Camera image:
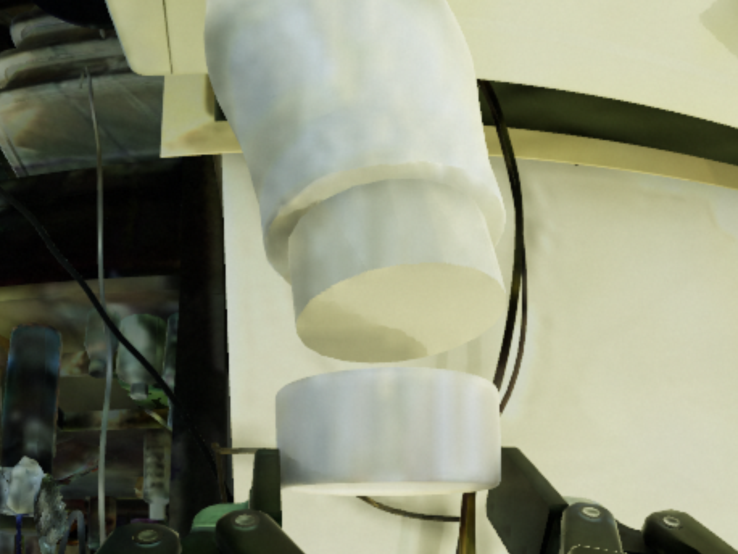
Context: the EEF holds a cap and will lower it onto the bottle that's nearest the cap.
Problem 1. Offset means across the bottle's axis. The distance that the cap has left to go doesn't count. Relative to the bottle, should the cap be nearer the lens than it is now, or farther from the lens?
Nearer
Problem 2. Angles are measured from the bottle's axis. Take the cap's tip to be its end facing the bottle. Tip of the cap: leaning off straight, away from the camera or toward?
Toward
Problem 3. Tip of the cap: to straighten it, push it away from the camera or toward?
Away
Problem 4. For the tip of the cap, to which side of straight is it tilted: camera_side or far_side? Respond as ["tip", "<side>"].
["tip", "camera_side"]
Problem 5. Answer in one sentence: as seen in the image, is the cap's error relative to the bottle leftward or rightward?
Its error is leftward.
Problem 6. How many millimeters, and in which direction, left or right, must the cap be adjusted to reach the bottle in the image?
7 mm, right
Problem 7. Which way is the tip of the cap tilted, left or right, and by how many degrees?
Right, 6 degrees
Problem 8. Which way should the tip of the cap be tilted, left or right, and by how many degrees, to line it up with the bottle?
Left, 6 degrees
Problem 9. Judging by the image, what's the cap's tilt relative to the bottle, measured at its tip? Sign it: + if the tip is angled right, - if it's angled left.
6°
